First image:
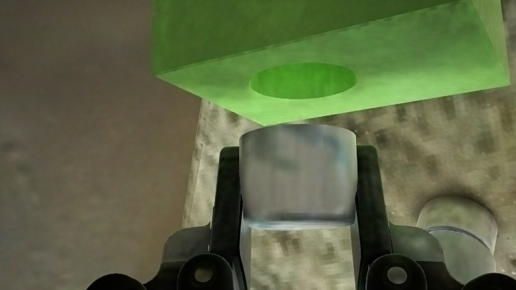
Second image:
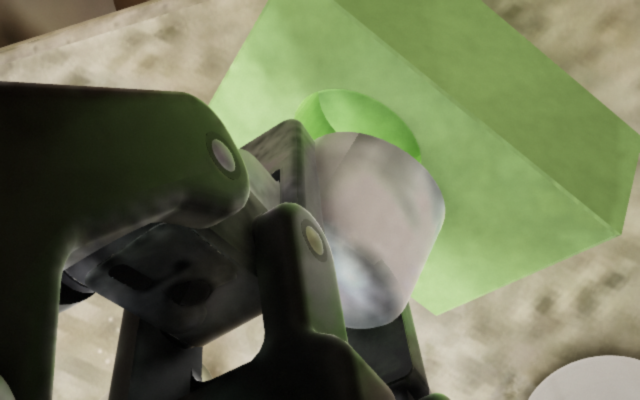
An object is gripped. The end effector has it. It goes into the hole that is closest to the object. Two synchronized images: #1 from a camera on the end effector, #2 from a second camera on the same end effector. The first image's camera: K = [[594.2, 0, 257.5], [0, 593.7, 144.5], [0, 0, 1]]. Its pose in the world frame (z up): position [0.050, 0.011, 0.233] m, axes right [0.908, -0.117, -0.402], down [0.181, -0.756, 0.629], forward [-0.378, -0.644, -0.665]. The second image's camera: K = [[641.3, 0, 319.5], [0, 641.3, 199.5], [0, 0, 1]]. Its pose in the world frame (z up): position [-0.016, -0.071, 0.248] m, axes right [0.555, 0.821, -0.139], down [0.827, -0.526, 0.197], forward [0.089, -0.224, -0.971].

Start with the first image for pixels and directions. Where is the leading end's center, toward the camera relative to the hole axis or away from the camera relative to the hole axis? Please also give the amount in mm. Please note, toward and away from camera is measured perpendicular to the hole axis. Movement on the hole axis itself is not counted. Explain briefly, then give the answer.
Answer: The first image: leading end at [297, 139], hole at [303, 82]
The second image: leading end at [369, 193], hole at [355, 145]
Let g be the gap along the axis, d the offset away from the first image's camera, and s the offset to the right in the first image
s ≈ -2.4 mm
In the first image it looks 14.9 mm out along the axis: 0.94 g + 0.33 d = 14.9
In the second image it looks 7.3 mm across the axis (right is positive): -0.56 d + 0.83 s = 7.3
Solving: g = 21.7 mm, d = -16.6 mm
Final answer: Toward, 16.6 mm
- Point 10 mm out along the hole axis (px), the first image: [304, 114]
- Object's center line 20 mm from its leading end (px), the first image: [299, 215]
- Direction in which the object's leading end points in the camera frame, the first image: [-0.01, -0.97, 0.24]
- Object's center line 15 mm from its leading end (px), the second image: [338, 248]
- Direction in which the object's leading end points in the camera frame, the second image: [0.43, -0.69, 0.59]
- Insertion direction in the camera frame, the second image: [0.43, -0.69, 0.58]
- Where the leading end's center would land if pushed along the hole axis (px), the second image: [408, 124]
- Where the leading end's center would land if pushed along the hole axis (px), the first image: [294, 62]
